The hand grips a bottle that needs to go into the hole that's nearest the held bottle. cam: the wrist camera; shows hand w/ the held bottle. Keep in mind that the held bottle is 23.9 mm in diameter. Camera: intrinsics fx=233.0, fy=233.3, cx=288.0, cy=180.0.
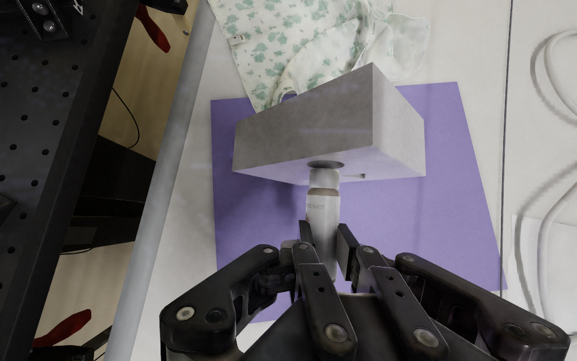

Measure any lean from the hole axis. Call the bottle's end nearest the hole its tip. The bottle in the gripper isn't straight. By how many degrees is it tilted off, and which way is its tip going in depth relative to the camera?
6°, tip toward the camera
